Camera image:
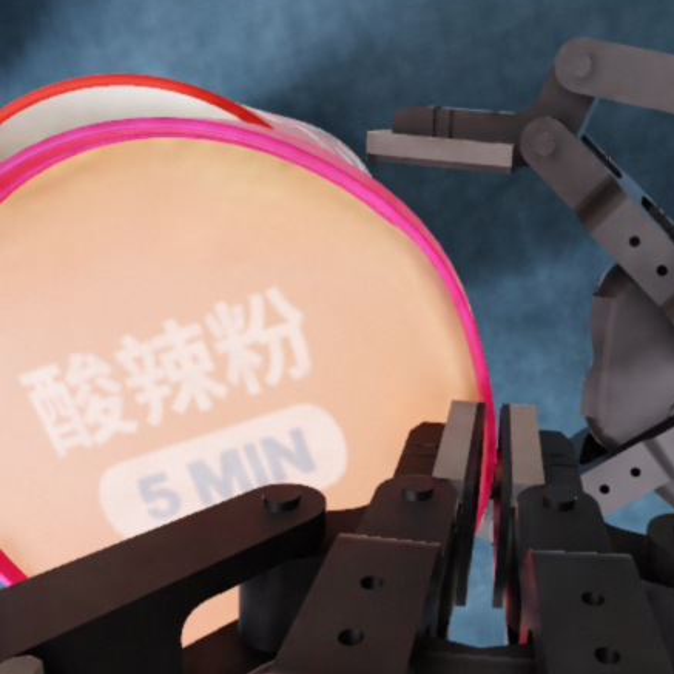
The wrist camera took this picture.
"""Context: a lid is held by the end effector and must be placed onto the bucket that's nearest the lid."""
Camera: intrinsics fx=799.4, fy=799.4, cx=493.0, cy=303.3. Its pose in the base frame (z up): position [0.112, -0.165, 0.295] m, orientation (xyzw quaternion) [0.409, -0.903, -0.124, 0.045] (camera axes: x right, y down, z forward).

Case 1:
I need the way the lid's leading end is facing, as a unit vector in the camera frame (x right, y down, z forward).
[0.01, -0.24, 0.97]
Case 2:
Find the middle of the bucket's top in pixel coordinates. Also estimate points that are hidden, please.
(140, 316)
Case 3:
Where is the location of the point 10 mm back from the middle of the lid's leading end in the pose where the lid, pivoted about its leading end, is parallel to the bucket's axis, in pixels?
(202, 424)
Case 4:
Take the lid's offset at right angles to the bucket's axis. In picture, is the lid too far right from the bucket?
Yes
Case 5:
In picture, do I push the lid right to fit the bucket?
No
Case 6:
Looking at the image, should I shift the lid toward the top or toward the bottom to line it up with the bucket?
Shift it toward the top of the image.
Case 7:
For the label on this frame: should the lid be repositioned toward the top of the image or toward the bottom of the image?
Top
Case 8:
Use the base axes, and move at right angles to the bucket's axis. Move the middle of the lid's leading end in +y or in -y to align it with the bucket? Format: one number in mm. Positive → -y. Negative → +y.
-10
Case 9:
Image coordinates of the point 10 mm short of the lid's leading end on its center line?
(202, 423)
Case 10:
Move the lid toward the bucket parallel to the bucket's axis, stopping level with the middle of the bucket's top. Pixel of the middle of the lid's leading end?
(251, 370)
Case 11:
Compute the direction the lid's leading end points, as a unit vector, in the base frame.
[-0.01, 0.02, -1.00]
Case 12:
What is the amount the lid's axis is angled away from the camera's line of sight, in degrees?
28
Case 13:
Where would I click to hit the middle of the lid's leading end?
(219, 405)
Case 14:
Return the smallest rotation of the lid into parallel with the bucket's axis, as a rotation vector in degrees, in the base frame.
[-1, -1, 0]
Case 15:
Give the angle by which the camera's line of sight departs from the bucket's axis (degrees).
29
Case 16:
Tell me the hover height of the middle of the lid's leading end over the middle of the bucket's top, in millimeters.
22
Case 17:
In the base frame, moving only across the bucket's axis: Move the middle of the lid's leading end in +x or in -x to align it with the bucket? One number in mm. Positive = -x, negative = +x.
-27
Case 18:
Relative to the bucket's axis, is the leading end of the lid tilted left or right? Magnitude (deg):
0 degrees
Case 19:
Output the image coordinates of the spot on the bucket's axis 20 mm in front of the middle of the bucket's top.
(99, 342)
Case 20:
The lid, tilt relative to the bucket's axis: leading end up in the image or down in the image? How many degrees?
1 degree down
